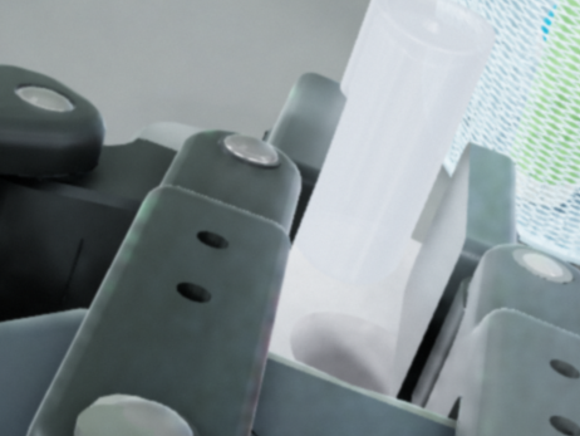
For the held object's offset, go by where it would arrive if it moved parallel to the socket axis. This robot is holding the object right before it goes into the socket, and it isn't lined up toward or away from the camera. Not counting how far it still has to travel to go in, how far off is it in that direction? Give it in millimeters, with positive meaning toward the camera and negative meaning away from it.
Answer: -1.9 mm

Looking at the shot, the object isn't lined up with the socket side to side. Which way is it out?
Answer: Left

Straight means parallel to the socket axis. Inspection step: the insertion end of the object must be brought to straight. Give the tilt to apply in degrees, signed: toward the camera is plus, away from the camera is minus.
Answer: -8°

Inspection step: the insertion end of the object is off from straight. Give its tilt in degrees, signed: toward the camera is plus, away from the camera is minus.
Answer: 8°
